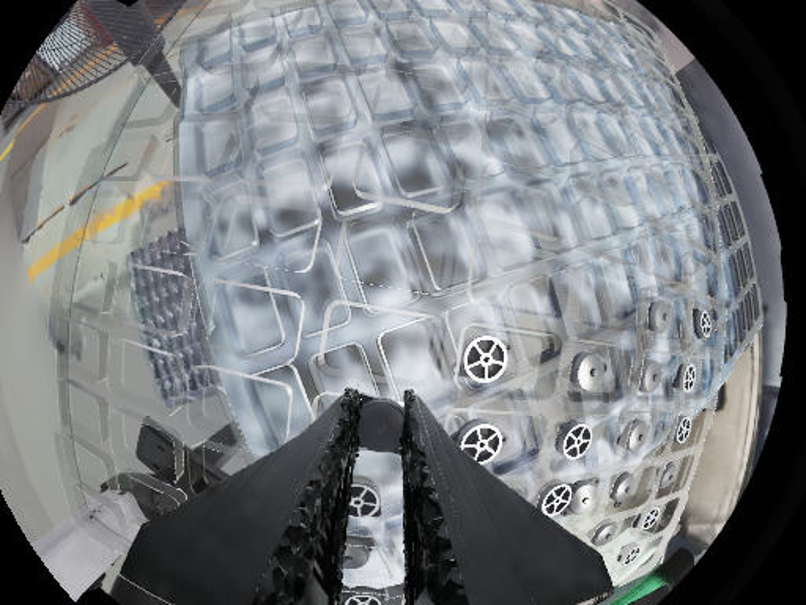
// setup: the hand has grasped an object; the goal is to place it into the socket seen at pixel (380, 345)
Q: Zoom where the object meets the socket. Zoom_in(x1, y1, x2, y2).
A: zoom_in(170, 220, 520, 570)
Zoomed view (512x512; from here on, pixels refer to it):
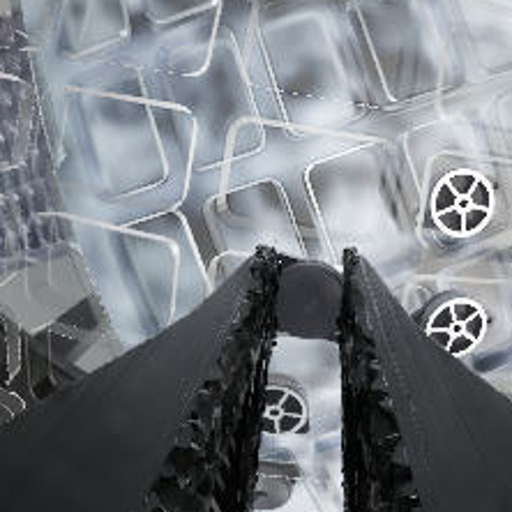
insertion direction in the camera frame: [-0.12, 0.06, 0.99]
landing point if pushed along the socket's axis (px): [308, 294]
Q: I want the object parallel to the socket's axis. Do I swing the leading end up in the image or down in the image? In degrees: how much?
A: 2 deg up
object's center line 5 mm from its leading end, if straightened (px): [310, 303]
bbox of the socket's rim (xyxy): [212, 111, 404, 249]
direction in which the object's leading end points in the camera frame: [-0.05, 0.09, 0.99]
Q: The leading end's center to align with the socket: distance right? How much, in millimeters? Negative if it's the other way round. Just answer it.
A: 0.3
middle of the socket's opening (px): [309, 182]
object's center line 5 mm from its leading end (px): [308, 303]
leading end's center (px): [309, 296]
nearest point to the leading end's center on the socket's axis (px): [309, 183]
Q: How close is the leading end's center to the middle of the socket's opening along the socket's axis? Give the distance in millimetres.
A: Hard to tell when looking along the axis: about 0 to 6 mm. A side view would help.
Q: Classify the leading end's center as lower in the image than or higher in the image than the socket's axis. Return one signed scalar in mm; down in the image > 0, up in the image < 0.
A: 27.3
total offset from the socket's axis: 27.3 mm
